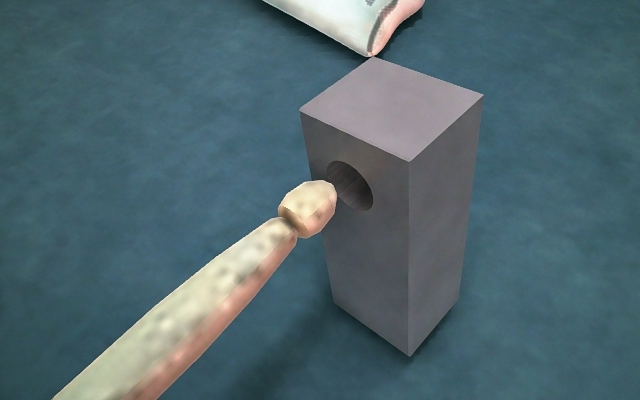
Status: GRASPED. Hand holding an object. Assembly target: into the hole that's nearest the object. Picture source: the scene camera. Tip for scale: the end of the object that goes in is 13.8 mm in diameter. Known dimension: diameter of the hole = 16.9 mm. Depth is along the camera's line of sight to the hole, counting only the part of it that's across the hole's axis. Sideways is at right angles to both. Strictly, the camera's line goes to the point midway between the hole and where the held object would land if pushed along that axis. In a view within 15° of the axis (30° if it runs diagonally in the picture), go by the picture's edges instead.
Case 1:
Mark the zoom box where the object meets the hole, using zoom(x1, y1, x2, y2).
zoom(160, 80, 410, 330)
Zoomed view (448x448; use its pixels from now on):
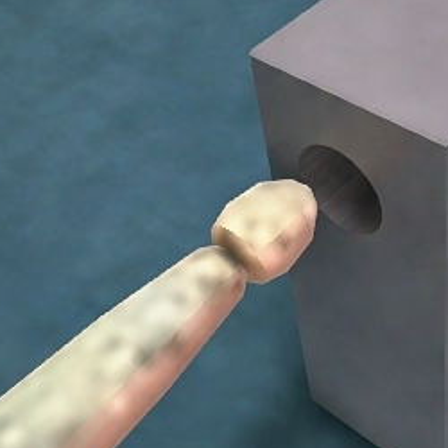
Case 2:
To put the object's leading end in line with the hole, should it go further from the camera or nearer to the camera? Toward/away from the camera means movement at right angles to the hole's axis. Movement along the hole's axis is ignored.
nearer
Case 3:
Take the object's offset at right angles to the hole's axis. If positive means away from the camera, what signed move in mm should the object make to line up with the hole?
-5.1 mm
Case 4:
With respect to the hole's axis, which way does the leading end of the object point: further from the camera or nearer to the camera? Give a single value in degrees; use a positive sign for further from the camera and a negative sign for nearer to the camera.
-4
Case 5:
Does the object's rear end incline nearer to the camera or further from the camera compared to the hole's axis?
further
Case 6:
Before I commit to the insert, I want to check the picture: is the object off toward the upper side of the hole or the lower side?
It's off toward the upper side in the picture.
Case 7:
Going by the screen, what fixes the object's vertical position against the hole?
Bring it lower
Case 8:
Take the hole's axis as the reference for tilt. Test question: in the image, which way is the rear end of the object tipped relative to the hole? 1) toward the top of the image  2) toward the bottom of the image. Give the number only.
2
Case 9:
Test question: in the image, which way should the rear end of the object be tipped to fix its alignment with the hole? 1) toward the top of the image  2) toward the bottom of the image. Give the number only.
1
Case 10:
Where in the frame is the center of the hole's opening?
(339, 190)
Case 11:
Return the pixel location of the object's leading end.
(307, 190)
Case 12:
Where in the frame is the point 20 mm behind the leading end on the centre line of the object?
(220, 272)
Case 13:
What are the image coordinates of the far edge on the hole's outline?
(318, 207)
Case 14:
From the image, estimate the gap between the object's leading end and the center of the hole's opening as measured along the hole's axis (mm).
1.4
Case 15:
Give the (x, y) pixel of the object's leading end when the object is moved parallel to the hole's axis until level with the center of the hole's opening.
(313, 185)
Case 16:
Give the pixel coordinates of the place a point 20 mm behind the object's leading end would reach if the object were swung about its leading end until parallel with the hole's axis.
(218, 265)
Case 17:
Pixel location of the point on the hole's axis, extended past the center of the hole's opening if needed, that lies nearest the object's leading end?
(333, 195)
